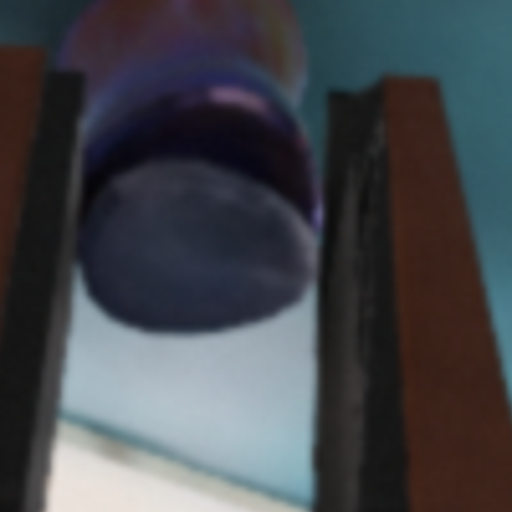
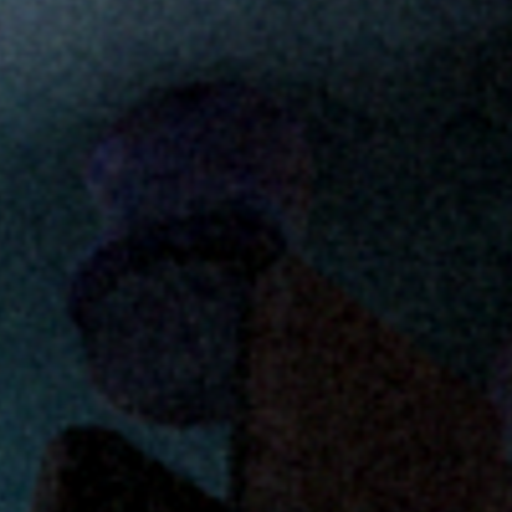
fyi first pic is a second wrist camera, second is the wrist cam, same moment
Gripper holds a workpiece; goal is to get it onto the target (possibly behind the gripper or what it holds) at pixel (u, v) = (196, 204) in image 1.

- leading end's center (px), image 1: (194,246)
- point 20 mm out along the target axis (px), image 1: (207,393)
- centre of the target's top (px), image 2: (191,314)
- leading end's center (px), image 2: (189,346)
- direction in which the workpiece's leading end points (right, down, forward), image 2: [0.01, -0.38, 0.92]
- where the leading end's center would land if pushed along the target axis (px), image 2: (193,311)
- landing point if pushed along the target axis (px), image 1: (192,206)
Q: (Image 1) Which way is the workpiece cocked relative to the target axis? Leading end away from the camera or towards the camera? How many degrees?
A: 3° towards
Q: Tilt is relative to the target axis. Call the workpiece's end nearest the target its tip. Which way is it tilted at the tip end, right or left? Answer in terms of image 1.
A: right
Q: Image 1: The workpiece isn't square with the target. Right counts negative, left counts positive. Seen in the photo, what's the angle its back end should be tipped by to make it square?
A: -5°
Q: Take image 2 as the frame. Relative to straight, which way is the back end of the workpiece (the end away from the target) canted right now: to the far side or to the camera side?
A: Camera side
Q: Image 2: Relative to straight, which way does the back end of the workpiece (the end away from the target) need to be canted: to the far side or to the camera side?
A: Far side
